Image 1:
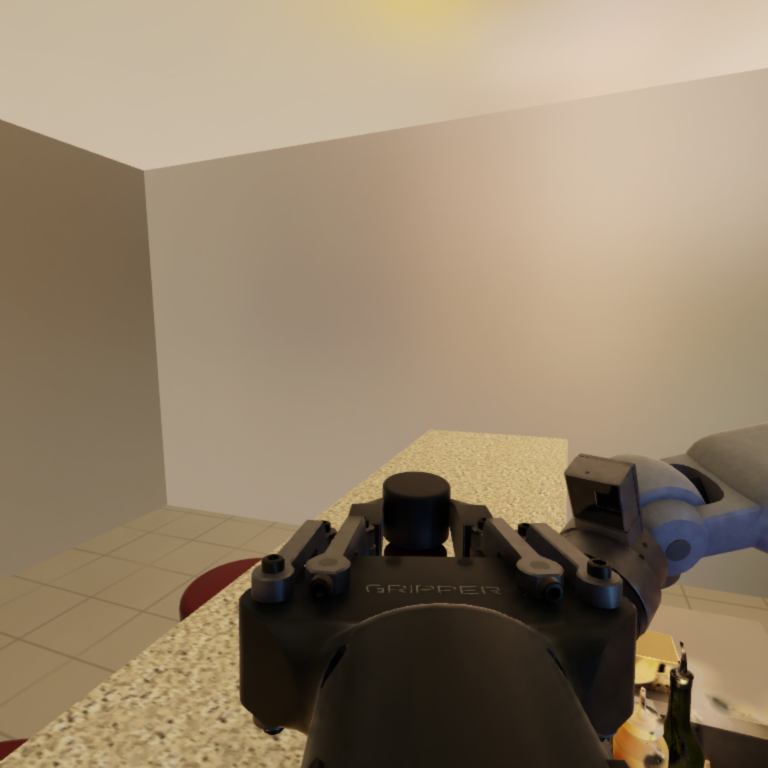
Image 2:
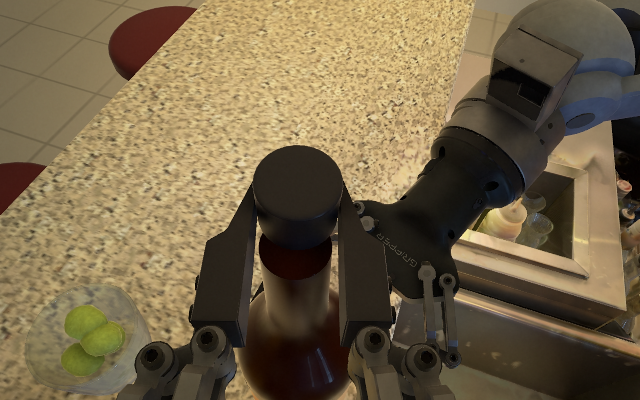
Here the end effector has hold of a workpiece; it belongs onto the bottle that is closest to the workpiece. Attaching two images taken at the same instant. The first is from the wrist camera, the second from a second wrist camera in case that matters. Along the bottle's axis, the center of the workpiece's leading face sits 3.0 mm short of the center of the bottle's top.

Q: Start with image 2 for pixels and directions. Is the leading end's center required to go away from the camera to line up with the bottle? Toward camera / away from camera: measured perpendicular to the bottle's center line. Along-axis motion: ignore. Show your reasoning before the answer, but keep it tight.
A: Image 2: leading end at (297, 213), bottle at (295, 244)
Image 1: leading end at (415, 531), bottle at (415, 550)
Let g be the gap along the axis, d the offset away from image 2's camera, and s the offset to the right in image 2
s ≈ 1.2 mm
In image 2 it looks 12.0 mm out along the axis: 0.49 g + 0.87 d - 0.01 s = 12.0
In image 1 it looks 8.0 mm out along the axis: 0.9 g + 0.44 d + 0.04 s = 8.0
Solving: g = 2.9 mm, d = 12.2 mm
Answer: no
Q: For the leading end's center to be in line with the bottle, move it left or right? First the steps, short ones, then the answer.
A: Leading end at (297, 213), bottle at (295, 244)
Gap along the axis ≈ 3.0 mm
Pushed straight on, it lands at (297, 217)
Its miss has a component of 3.1 px right
Scale that way ≈ 2.6 px/mm
Offset = 3.1 / 2.6 = 1.2 mm
Answer: left
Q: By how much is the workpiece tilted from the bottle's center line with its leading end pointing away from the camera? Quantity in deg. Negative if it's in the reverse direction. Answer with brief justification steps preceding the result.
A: If it were straight, the workpiece would be seen about 33° from end-on
It's seen about 29° from end-on
Its rear end leans 33 - 29 = 4° toward the camera, so its leading end points away from the camera
Answer: 4
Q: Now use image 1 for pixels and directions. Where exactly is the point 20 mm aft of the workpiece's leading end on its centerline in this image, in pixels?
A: (416, 491)
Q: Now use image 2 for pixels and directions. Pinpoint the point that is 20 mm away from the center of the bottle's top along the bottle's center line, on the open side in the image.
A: (294, 215)
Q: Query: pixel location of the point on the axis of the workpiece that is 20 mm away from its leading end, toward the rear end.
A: (298, 185)
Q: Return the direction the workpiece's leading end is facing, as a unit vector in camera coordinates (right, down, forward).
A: [-0.05, 0.50, 0.86]
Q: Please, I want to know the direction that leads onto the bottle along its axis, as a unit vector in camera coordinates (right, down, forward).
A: [-0.03, 0.57, 0.82]
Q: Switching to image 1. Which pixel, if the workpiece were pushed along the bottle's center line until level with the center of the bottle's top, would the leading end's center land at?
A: (415, 537)
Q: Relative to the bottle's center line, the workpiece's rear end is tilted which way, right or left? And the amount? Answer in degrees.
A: right, 1°
